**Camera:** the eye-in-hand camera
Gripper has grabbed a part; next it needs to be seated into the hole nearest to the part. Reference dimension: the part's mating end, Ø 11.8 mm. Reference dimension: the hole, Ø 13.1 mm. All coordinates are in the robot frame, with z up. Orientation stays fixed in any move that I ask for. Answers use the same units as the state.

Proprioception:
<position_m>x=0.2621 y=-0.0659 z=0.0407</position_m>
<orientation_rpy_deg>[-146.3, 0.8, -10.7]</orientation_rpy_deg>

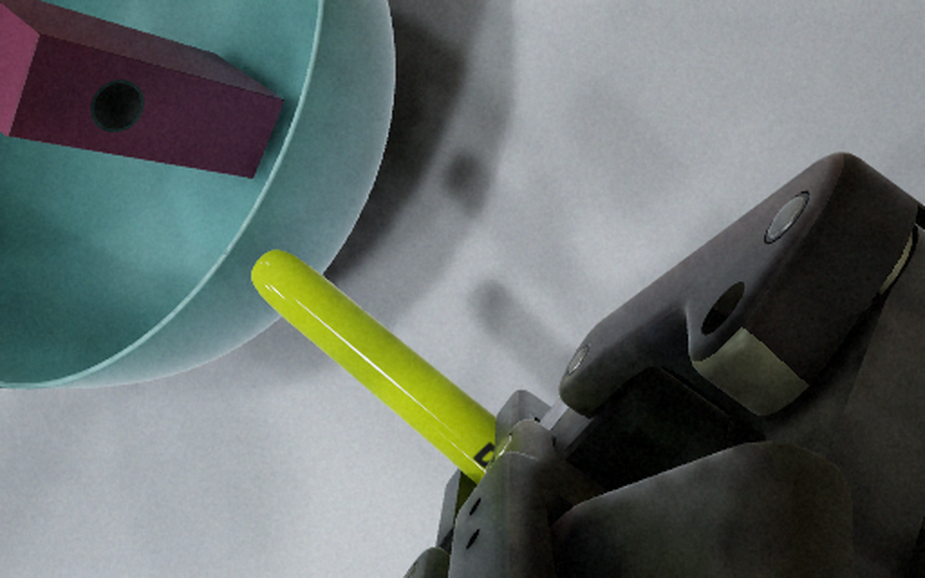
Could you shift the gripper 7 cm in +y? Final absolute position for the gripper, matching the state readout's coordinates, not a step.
x=0.2621 y=0.0041 z=0.0407
